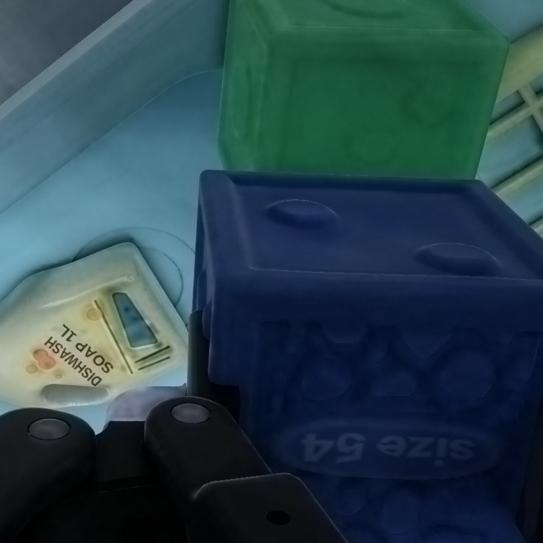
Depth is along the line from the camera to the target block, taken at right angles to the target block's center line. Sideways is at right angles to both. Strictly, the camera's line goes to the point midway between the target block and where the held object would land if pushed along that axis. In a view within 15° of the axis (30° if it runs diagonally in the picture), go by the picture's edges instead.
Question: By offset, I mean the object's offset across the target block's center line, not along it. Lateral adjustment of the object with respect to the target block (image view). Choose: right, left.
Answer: Right
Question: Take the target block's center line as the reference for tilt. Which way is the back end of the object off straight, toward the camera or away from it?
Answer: Toward the camera, by 11°.
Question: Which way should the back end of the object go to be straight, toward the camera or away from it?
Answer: Away from the camera, by 11°.
